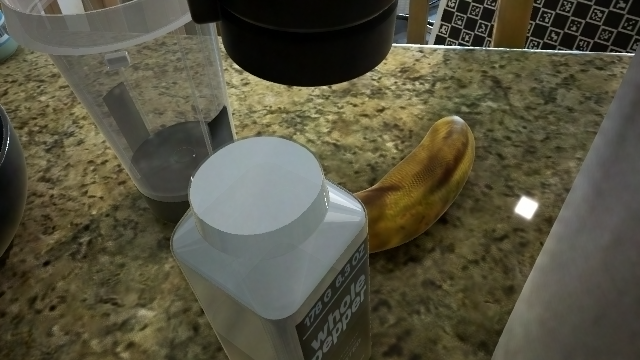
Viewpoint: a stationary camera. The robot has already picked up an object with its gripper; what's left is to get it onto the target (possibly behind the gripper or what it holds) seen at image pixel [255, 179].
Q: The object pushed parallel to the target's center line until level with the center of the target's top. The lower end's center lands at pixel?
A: (318, 133)
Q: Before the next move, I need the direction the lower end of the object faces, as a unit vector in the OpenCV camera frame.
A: [-0.01, 0.64, 0.77]
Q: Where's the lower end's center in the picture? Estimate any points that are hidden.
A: (307, 34)
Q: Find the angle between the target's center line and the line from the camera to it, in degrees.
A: 45
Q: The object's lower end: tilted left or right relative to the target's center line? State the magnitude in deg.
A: 5° left
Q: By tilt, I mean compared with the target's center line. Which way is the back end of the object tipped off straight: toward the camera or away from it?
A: The back end is tipped toward the camera.
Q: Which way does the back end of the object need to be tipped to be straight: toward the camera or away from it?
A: The back end needs to be tipped away from the camera.
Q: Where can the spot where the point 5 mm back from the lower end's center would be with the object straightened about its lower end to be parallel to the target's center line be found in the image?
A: (305, 17)
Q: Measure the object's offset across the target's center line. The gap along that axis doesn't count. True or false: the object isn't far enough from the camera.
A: False
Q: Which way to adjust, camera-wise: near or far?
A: Near.
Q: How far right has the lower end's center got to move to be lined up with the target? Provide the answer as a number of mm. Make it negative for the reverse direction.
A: -22.8
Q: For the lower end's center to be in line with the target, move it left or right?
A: left
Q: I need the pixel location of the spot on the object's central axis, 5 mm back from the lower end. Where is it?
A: (307, 17)
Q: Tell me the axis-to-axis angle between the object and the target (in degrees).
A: 6
